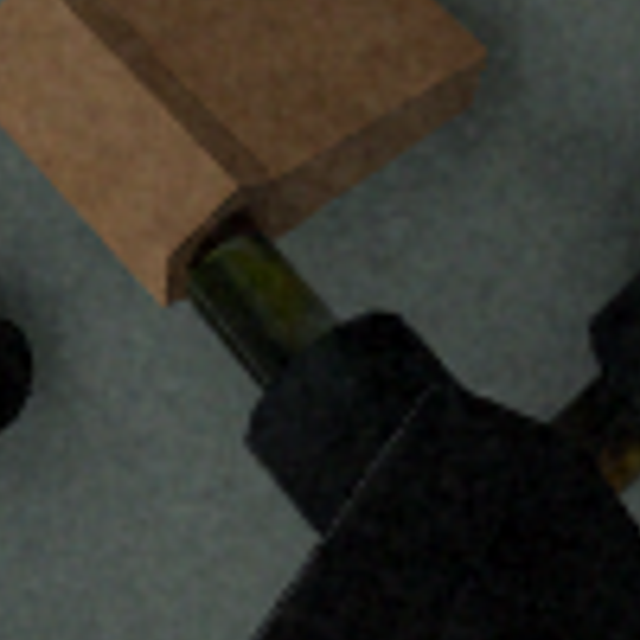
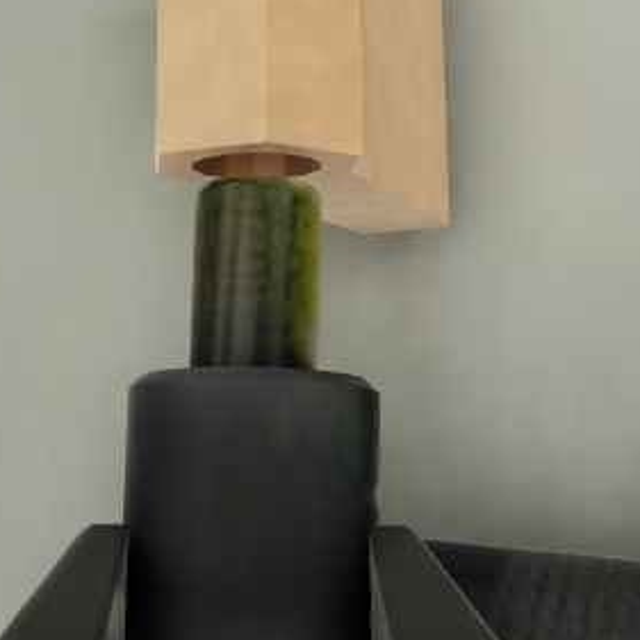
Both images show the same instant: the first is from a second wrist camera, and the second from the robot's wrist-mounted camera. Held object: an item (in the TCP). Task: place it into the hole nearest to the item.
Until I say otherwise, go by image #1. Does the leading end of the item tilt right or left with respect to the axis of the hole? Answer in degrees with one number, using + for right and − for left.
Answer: 2
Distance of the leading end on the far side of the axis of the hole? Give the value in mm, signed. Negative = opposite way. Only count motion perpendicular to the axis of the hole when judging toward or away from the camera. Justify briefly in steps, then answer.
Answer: Image #1: leading end at x=223, y=264, hole at x=229, y=240
Image #2: leading end at x=258, y=188, hole at x=256, y=166
Let g be the gap along the axis, d the offset away from image #1's camera, and s the offset to the right in image #1
s ≈ -1.9 mm
In image #1 it looks 1.2 mm out along the axis: 0.92 g + 0.38 d = 1.2
In image #2 it looks 0.1 mm across the axis (right is positive): -0.63 d + 0.77 s = 0.1
Solving: g = 2.3 mm, d = -2.5 mm
Answer: -2.5
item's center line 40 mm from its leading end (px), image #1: x=516, y=608
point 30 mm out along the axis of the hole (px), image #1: x=449, y=475
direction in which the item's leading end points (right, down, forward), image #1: [-0.62, -0.66, 0.42]
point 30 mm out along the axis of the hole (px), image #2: x=258, y=581
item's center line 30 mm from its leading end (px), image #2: x=248, y=620
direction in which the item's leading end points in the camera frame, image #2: [0.02, -0.95, 0.30]
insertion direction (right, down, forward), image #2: [-0.01, -0.96, 0.28]
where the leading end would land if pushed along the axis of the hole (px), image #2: x=258, y=157
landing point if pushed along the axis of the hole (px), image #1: x=207, y=246
